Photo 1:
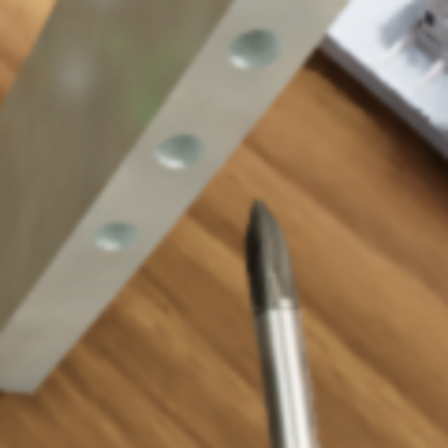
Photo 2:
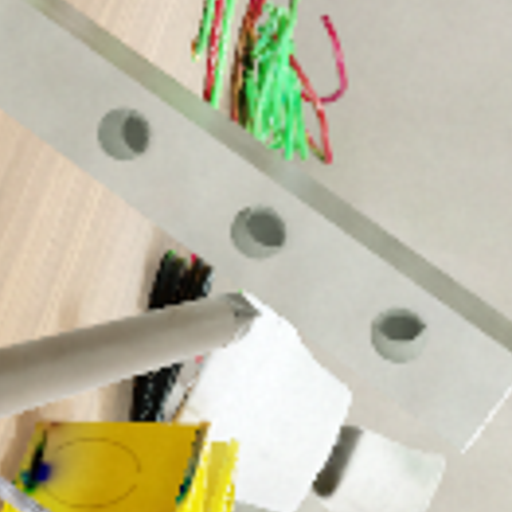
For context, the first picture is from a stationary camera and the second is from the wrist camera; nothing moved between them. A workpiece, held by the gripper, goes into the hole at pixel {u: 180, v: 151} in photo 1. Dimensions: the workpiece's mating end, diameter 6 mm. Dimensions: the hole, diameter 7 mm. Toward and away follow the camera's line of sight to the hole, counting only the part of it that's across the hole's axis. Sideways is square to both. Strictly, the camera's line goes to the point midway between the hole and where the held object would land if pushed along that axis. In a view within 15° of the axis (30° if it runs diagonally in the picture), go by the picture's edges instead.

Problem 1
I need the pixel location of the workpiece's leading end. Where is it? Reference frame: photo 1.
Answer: (257, 200)
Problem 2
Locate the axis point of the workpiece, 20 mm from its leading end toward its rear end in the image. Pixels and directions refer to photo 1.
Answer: (282, 355)
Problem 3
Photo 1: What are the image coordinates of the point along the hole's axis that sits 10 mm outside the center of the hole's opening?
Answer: (191, 214)
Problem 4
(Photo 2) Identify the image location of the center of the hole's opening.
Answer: (258, 232)
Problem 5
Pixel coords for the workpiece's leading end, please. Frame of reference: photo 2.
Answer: (255, 311)
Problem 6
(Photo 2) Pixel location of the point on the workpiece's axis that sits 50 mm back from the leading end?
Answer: (86, 356)
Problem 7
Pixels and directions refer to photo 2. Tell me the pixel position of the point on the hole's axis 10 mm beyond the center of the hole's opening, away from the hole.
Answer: (250, 238)
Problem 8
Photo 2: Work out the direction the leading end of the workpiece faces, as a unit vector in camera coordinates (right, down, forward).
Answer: [0.47, 0.06, 0.88]
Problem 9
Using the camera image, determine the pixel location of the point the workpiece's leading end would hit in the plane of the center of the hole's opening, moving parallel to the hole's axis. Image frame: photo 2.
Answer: (262, 302)
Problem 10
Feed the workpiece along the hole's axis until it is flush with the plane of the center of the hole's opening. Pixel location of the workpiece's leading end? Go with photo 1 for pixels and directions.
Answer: (244, 136)
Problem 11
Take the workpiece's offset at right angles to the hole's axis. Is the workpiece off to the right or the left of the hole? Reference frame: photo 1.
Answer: It's off to the right.
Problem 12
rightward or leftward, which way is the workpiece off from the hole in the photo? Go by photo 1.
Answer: rightward
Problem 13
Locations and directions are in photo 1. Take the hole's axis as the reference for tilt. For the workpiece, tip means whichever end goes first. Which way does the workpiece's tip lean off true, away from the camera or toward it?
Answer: Toward
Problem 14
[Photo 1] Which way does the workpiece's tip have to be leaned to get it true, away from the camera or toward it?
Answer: Away
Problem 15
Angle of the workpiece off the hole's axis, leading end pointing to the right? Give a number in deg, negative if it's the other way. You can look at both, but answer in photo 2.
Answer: +13.3
